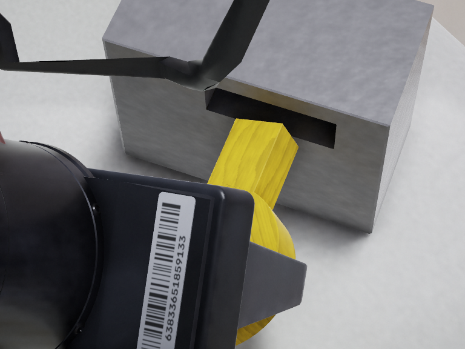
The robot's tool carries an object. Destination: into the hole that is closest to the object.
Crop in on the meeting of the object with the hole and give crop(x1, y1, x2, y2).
crop(150, 0, 430, 280)
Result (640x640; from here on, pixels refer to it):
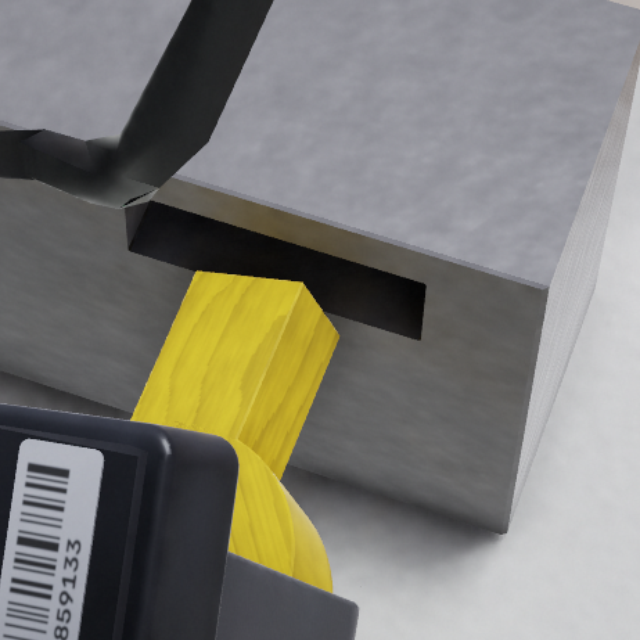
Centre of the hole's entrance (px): (273, 267)
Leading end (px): (268, 302)
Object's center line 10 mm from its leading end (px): (243, 361)
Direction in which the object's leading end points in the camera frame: [0.37, -0.85, 0.39]
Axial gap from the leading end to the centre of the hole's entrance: 4 mm
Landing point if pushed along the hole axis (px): (276, 282)

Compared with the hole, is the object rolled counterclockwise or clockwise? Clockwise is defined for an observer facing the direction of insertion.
Counterclockwise

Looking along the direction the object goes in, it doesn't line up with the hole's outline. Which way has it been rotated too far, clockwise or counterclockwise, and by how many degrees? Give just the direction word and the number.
counterclockwise 24

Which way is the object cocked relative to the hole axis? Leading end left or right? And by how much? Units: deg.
0°

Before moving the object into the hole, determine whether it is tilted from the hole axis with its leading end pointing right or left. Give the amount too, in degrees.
0°

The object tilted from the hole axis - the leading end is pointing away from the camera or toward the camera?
Toward

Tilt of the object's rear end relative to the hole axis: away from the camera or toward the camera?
Away

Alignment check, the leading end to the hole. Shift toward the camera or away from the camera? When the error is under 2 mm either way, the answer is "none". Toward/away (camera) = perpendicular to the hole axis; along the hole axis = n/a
Toward

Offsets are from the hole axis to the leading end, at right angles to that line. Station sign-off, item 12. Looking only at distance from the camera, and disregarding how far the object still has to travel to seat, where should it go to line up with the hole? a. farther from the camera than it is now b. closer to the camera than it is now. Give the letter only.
b
